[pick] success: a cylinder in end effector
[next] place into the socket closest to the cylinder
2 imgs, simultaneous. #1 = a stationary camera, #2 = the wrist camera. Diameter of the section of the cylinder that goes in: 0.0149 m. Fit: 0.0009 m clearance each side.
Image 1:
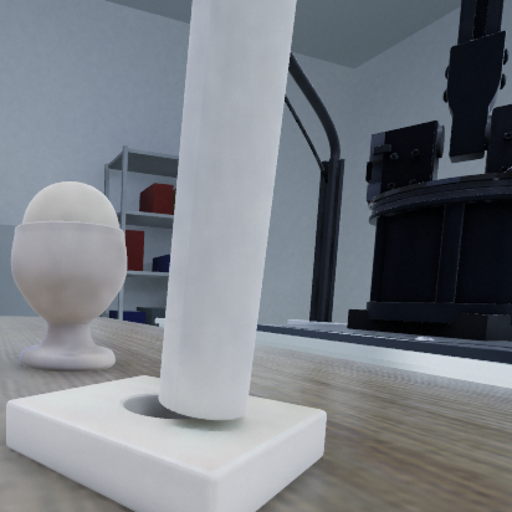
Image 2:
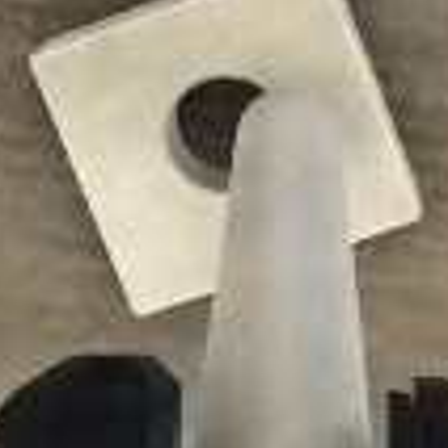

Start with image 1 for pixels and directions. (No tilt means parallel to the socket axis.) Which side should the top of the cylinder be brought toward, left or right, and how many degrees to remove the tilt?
Left, 4°

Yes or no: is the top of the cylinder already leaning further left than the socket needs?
no

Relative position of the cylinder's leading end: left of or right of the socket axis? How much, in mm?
6.0 mm right

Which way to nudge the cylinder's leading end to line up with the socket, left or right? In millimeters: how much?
6.0 mm left

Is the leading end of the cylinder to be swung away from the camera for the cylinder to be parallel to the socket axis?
No

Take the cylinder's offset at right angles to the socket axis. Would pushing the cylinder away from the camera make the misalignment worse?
No

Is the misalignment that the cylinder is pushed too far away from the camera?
No

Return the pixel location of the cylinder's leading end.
(201, 404)

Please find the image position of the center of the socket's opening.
(167, 404)

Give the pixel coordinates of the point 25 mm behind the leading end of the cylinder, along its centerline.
(218, 257)

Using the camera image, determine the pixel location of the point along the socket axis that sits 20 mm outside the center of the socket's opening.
(172, 301)

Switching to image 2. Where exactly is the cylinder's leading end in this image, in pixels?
(288, 136)

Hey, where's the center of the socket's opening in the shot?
(225, 135)

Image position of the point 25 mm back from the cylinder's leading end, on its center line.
(290, 195)

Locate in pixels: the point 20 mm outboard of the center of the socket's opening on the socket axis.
(207, 182)

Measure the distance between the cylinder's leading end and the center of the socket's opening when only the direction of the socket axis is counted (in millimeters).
2.3

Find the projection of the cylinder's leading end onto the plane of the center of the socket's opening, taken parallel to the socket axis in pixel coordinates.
(289, 131)

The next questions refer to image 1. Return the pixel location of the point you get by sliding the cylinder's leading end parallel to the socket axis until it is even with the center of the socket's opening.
(200, 418)
